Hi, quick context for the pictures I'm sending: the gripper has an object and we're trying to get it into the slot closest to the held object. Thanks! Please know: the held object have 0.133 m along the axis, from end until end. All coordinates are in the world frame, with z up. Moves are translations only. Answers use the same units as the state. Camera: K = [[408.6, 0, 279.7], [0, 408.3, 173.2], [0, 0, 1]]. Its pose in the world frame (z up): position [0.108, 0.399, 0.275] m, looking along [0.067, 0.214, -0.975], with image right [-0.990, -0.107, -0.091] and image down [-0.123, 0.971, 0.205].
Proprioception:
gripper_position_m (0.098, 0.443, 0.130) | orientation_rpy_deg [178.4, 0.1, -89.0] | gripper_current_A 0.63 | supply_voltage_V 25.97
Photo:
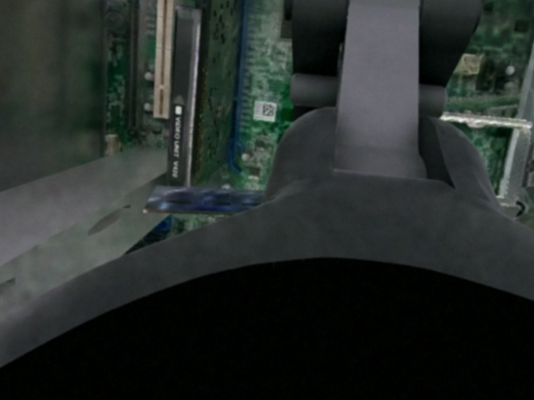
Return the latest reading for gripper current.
0.63 A
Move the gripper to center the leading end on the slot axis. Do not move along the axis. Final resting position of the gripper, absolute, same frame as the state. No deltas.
(0.098, 0.452, 0.133)
